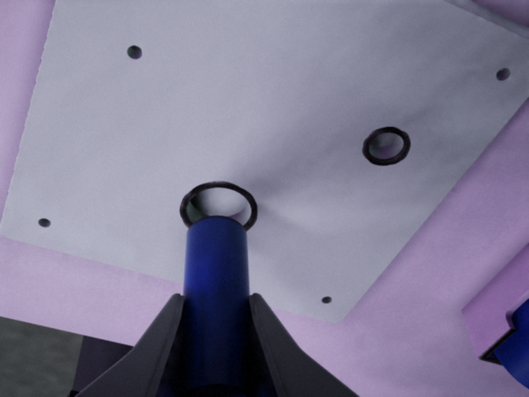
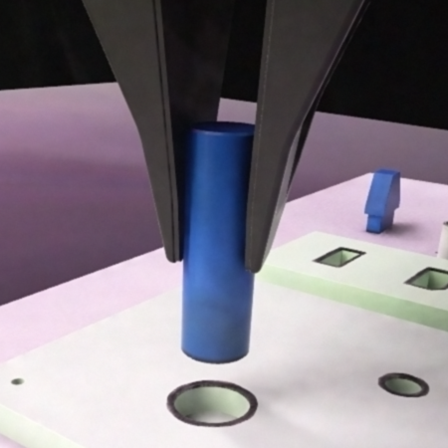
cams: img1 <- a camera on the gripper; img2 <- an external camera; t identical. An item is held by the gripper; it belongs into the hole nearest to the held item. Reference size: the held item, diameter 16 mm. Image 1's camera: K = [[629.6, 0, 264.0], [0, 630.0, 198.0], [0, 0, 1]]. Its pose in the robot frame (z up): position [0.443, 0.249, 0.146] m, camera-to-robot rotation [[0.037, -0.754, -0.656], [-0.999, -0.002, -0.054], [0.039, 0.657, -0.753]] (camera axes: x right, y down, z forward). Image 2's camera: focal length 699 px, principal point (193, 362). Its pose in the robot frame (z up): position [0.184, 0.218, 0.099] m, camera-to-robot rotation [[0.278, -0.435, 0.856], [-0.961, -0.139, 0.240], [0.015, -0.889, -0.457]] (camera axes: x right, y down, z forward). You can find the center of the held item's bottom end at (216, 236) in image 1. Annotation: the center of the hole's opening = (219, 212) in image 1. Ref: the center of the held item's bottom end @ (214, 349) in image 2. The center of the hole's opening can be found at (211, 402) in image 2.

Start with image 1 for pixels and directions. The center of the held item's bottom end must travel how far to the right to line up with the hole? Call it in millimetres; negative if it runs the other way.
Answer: 0
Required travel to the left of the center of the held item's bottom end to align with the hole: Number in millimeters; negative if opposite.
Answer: 0
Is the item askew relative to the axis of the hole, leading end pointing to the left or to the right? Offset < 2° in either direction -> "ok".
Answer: ok
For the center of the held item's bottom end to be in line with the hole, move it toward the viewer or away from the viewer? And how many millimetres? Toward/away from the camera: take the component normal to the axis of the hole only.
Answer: away, 3 mm
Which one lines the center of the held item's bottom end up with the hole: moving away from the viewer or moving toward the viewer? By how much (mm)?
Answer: away, 3 mm
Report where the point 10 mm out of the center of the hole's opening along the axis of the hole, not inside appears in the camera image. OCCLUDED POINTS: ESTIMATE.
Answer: (218, 237)
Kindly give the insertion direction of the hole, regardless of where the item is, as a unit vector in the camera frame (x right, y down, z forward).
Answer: [-0.04, -0.66, 0.75]
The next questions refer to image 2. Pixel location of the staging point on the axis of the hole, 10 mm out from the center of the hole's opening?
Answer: (213, 365)
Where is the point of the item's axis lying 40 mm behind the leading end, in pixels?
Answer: (223, 176)
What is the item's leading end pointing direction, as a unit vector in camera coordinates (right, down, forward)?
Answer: [-0.03, 0.89, 0.45]
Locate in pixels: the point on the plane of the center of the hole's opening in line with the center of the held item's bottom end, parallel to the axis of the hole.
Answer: (213, 396)
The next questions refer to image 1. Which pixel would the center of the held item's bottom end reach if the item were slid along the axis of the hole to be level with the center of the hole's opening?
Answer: (217, 204)
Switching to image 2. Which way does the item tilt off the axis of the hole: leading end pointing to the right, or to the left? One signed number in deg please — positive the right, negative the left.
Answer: -1
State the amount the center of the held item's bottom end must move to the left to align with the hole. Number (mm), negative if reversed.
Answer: 0
